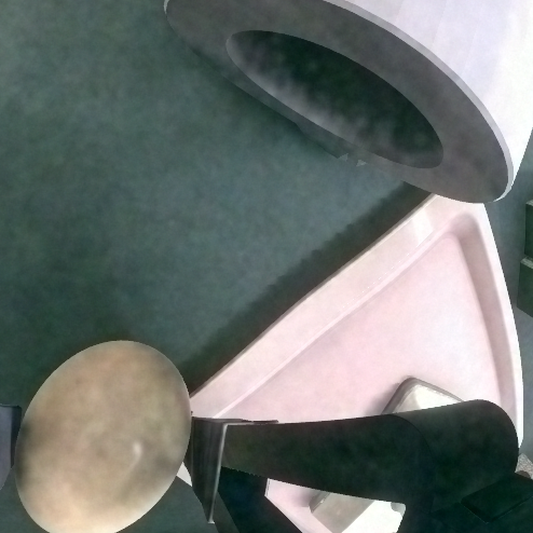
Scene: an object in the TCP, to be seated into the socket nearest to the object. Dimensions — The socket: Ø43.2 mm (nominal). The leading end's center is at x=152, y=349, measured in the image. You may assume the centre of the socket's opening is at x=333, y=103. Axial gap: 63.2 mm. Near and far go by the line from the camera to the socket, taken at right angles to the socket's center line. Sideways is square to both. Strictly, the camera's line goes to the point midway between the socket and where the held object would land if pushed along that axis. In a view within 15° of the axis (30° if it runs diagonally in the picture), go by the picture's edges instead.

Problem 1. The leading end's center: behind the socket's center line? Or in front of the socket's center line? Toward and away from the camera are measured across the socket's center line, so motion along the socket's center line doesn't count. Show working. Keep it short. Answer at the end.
Leading end at x=152, y=349, socket at x=333, y=103
Gap along the axis ≈ 63.2 mm
Pushed straight in, it lands at x=294, y=95
Its miss has a component of 12.6 px away from the viewer
Scale that way ≈ 1.4 px/mm
Offset = 12.6 / 1.4 = 9.0 mm
So: behind

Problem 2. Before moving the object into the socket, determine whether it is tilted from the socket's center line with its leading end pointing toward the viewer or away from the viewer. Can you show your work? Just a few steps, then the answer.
Leading end at x=152, y=349
50 mm back along its center line: x=69, y=498
If it were straight, that would be at x=72, y=471
The difference has a component of 26.0 px toward the viewer
At about 2.58 px/mm, that's 26.0 / 2.58 = 10.1 mm
Its tail end leans asin(10.1 / 50) = 12° that way, so its leading end points away from the viewer
So: away

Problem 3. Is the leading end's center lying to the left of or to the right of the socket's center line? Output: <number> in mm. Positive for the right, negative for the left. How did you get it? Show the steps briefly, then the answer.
Leading end at x=152, y=349, socket at x=333, y=103
Gap along the axis ≈ 63.2 mm
Pushed straight in, it lands at x=294, y=95
Its miss has a component of 38.4 px to the left
Scale that way ≈ 5.3 px/mm
Offset = 38.4 / 5.3 = 7.2 mm
So: -7.2

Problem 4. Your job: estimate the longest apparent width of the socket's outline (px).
246

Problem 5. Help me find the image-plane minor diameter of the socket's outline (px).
73

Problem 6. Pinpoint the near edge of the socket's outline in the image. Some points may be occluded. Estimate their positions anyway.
x=361, y=64

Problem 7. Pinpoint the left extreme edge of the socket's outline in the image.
x=226, y=49

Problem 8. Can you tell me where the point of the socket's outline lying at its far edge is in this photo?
x=317, y=124

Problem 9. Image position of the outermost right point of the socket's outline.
x=430, y=168

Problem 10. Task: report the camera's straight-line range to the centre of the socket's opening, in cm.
7.4 cm

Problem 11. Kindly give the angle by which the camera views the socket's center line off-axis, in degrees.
73

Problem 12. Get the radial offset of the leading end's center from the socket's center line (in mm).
11.5
